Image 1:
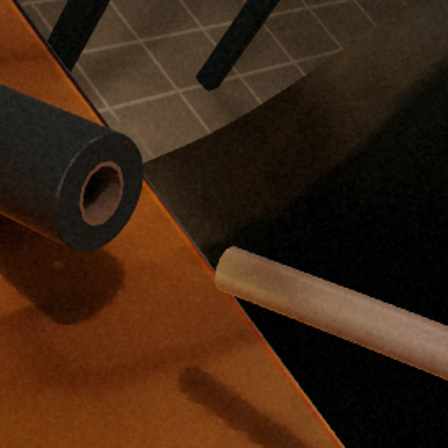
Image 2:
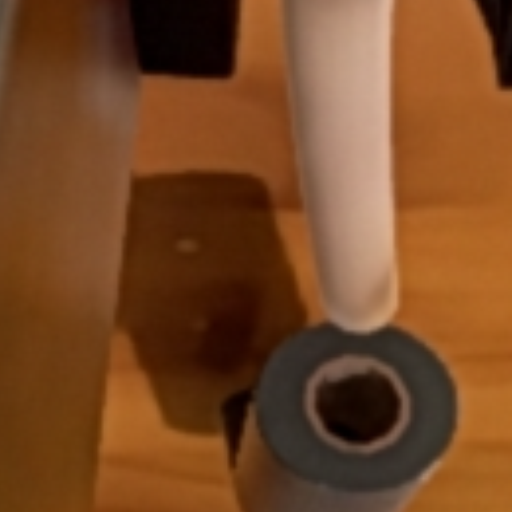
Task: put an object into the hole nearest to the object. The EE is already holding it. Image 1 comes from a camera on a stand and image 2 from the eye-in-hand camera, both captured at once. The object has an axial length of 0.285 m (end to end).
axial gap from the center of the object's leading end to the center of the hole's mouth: 30.9 mm
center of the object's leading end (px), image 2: (359, 298)
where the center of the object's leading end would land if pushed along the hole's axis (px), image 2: (332, 368)

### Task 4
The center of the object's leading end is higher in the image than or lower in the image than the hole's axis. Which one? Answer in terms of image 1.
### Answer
lower

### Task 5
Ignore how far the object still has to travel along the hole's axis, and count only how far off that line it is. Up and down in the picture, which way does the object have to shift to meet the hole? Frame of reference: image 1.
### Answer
Up
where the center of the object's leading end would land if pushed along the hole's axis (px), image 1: (109, 213)
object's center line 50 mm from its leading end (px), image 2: (343, 135)
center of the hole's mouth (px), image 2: (357, 403)

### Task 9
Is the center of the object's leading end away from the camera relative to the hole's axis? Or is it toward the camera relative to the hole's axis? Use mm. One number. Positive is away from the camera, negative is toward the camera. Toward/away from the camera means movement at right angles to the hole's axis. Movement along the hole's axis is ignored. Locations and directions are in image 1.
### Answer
5.2

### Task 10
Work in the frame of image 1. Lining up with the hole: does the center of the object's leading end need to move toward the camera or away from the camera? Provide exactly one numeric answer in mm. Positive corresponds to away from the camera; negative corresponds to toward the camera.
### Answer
-5.2
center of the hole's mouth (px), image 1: (102, 193)
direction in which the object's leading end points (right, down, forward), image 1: [-0.85, -0.30, 0.42]
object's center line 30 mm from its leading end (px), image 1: (365, 318)
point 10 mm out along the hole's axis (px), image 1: (137, 210)

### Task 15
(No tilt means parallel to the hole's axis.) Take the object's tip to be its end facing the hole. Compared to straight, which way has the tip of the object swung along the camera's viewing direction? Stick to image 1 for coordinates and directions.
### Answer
Toward the camera

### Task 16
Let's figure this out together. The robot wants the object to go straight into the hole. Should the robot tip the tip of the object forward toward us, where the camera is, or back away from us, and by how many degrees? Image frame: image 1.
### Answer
Back away from us, 7 degrees.
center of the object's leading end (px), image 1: (224, 267)
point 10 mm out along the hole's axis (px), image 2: (366, 384)

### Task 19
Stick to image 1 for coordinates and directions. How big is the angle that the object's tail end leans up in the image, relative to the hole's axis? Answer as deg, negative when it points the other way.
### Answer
5

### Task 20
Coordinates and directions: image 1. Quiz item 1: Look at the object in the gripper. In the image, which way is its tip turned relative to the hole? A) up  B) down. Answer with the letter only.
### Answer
B
